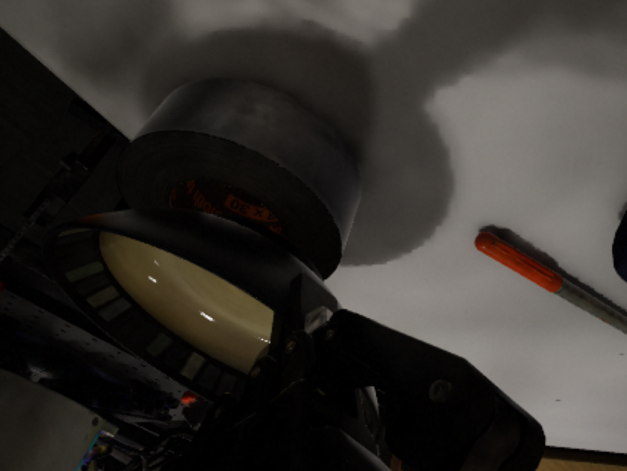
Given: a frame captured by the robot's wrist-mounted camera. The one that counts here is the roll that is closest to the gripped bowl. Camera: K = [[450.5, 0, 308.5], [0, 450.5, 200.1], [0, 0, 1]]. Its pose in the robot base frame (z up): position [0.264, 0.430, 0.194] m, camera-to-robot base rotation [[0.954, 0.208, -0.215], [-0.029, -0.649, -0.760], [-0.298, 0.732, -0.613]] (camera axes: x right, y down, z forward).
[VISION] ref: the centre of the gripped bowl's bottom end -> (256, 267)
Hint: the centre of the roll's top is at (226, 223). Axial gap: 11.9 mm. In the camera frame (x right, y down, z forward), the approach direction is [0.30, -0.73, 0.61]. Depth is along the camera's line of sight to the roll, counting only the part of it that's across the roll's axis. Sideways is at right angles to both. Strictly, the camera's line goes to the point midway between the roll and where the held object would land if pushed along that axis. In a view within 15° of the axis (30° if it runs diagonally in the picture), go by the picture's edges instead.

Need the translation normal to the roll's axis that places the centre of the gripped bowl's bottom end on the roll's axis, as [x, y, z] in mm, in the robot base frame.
[-21.4, 22.7, 0.0]
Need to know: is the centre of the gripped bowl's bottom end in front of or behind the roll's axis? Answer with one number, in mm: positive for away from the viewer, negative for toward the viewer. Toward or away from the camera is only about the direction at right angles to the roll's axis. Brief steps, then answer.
Leading end at (256, 267), roll at (226, 223)
Gap along the axis ≈ 11.9 mm
Pushed straight on, it lands at (263, 252)
Its miss has a component of 10.4 px away from the viewer
Scale that way ≈ 0.8 px/mm
Offset = 10.4 / 0.8 = 13.0 mm
=> 13.0
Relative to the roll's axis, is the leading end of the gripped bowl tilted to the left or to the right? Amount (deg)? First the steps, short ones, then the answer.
Leading end at (256, 267)
50 mm back along its center line: (214, 336)
If it were straight, that would be at (223, 340)
The difference has a component of 10.1 px to the left
At about 1.78 px/mm, that's 10.1 / 1.78 = 5.7 mm
Its rear end leans asin(5.7 / 50) = 7° that way, so its leading end points to the right
=> Right, 7 degrees
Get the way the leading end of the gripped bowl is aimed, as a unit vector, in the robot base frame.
[0.11, -0.03, -0.99]
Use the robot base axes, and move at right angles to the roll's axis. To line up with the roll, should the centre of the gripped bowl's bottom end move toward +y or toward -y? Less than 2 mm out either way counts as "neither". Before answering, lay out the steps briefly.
Move to the right ≈ -28.4 mm, along [0.93, -0.38, 0.00]
Move away from the viewer ≈ -12.9 mm, along [-0.38, -0.93, 0.00]
y: -28.4 × -0.38 + -12.9 × -0.93 = 22.8 mm
=> +y
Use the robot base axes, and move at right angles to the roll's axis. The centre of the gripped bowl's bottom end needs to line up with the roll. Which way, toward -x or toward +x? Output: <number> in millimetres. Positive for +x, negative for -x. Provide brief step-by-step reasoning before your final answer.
Move to the right ≈ -28.4 mm, along [0.93, -0.38, 0.00]
Move away from the viewer ≈ -12.9 mm, along [-0.38, -0.93, 0.00]
x: -28.4 × 0.93 + -12.9 × -0.38 = -21.5 mm
=> -21.5
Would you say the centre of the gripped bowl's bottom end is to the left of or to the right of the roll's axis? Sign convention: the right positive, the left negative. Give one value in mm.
28.4
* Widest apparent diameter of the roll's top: 246 px
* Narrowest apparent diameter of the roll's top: 126 px
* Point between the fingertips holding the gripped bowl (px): (306, 294)
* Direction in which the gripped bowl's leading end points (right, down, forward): [0.40, -0.68, 0.61]
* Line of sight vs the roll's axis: 59 degrees
